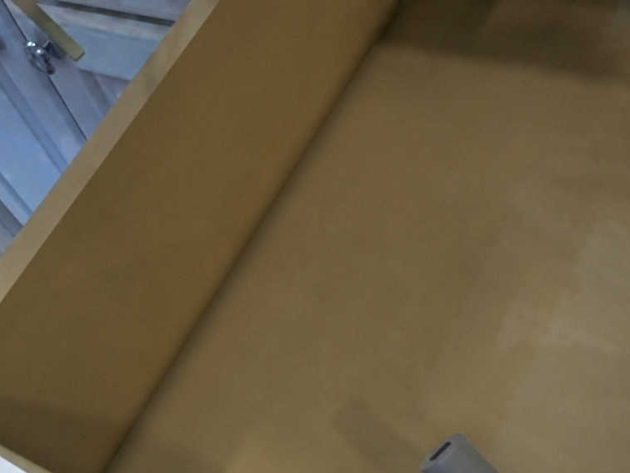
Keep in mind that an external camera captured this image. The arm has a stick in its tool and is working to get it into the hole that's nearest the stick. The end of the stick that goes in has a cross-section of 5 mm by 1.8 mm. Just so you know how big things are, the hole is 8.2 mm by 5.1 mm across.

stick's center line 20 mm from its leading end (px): (32, 10)
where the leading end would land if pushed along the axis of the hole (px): (444, 442)
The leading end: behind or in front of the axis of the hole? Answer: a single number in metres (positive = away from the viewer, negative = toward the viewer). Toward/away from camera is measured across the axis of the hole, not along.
0.0047
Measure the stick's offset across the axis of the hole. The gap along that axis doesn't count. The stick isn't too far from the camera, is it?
Yes, it is.
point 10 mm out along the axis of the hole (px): (416, 426)
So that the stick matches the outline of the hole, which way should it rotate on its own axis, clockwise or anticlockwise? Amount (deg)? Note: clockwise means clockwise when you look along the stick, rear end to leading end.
Hard to tell from this view: probably between 12° clockwise and 17° anticlockwise. A closer look or another angle would help.
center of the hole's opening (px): (440, 451)
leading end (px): (80, 56)
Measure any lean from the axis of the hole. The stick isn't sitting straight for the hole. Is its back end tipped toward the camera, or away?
Toward
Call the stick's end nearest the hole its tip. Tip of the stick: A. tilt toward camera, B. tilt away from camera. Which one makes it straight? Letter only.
A
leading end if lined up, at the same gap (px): (67, 57)
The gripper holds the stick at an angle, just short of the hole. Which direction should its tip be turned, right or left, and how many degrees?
Left, 3 degrees
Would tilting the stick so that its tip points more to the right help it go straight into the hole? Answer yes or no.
no
